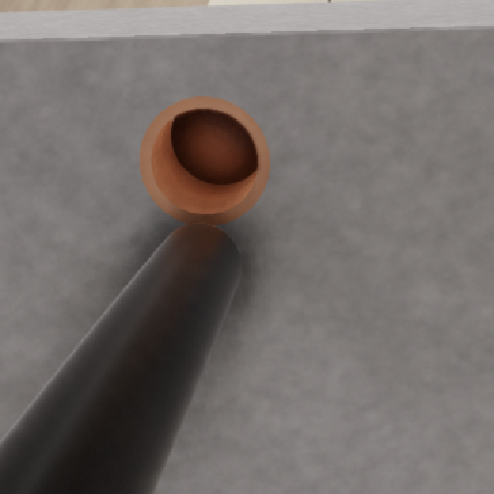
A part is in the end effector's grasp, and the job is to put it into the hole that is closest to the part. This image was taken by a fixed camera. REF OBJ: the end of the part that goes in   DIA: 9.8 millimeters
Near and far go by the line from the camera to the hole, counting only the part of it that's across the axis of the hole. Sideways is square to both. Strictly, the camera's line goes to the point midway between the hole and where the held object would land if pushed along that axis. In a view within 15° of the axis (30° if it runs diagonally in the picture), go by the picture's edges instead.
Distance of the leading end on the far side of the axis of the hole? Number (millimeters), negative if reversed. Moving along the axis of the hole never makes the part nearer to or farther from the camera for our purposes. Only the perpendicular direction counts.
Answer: +9.5

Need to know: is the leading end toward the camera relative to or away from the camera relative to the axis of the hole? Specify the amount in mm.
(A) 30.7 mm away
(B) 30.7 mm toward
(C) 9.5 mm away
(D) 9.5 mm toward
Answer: C

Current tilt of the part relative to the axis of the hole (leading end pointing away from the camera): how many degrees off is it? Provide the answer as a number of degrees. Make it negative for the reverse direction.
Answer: 0

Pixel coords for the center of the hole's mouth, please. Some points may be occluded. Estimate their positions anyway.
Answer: (204, 161)

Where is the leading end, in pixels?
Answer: (201, 261)

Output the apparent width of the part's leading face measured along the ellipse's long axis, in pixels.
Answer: 85

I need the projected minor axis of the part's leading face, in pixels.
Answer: 82

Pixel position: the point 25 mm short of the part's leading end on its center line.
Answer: (156, 338)

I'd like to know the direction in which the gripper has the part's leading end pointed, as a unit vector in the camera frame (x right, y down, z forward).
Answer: [0.09, -0.06, 0.99]

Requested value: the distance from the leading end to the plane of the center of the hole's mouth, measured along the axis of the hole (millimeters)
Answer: 1.5

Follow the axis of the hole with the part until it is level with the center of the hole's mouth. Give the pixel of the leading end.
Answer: (203, 257)
